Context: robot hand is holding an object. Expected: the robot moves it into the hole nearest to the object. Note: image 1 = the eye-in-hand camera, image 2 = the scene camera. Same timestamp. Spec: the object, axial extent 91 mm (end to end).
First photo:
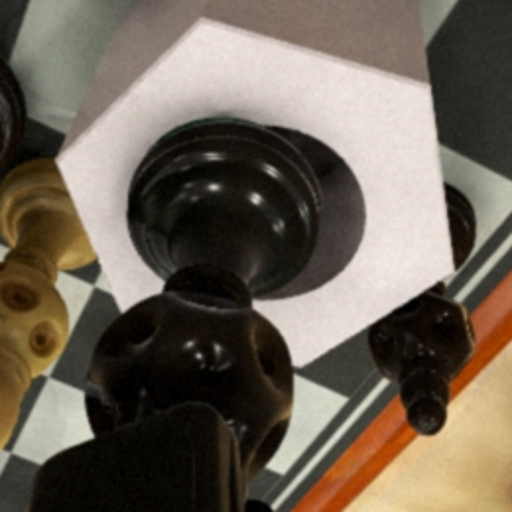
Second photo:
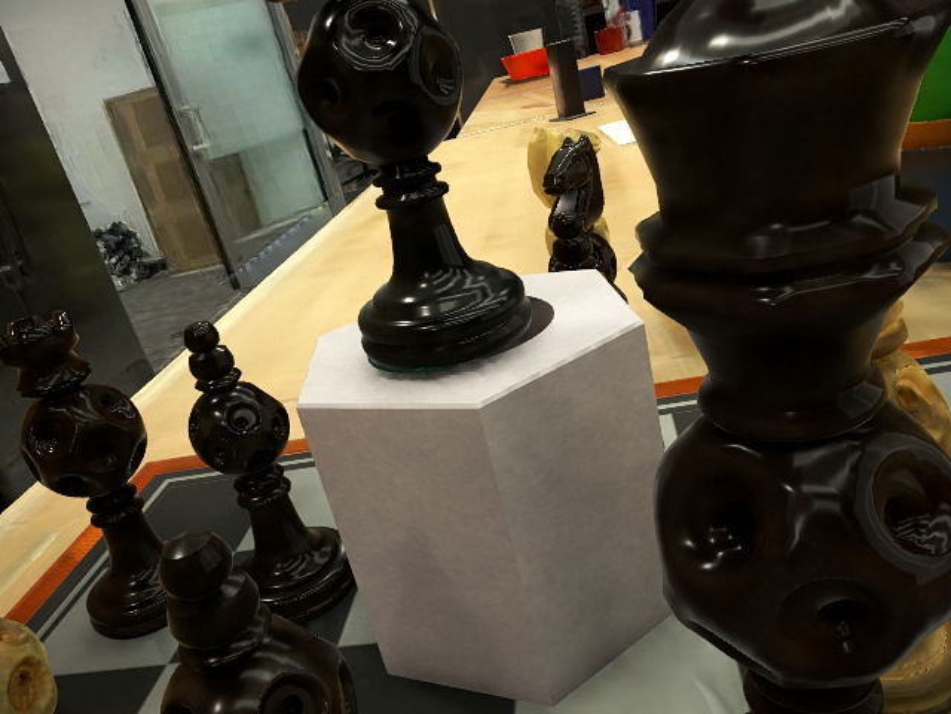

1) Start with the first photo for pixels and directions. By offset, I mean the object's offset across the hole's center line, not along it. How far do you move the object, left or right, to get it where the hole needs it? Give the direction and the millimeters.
6.0 mm right
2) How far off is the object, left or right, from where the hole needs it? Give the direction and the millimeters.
6.0 mm left
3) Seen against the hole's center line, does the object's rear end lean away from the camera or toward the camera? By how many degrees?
0°
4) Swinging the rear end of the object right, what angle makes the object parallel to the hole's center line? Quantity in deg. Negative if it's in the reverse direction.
0
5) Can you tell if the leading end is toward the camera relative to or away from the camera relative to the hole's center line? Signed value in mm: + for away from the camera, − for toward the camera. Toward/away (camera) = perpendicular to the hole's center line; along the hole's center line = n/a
-3.3
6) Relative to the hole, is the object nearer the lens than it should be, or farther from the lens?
Nearer
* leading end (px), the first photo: (224, 202)
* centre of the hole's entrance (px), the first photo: (257, 219)
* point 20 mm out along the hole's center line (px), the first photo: (248, 292)
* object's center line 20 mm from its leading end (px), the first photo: (211, 274)
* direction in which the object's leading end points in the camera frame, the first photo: [0.12, -0.67, 0.74]
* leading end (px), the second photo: (449, 335)
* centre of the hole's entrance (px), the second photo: (462, 329)
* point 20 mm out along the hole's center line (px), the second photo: (437, 228)
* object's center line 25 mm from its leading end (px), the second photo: (414, 202)
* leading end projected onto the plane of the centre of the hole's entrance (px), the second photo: (451, 343)
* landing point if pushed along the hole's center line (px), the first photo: (225, 197)
